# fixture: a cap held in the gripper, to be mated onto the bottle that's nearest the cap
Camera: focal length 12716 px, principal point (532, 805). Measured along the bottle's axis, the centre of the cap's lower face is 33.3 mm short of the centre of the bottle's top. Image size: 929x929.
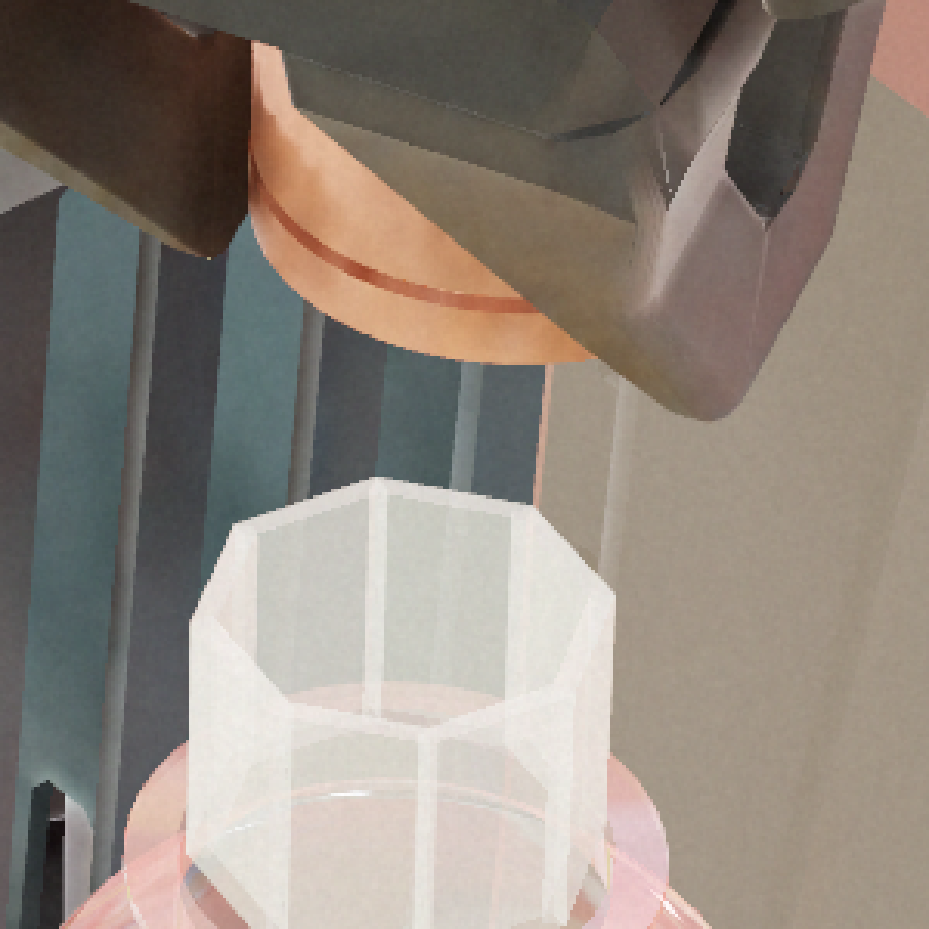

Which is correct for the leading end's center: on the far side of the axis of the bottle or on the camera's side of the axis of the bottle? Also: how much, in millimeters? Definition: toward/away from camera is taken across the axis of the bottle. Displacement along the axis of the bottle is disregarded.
5.1 mm to the camera's side

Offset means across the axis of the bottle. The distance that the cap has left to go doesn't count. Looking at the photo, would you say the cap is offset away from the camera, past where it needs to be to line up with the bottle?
No

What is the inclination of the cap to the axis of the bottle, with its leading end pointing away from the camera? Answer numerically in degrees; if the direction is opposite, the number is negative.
0

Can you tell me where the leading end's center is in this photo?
(517, 200)

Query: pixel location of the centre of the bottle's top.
(403, 609)

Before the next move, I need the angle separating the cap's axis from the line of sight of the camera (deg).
53

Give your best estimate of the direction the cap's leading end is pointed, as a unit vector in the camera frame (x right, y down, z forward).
[-0.02, 0.77, 0.64]

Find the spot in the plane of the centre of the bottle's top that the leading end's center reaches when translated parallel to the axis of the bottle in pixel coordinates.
(500, 669)

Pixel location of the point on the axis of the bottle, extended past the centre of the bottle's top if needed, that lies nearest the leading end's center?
(417, 141)

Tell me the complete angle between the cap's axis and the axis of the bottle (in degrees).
1
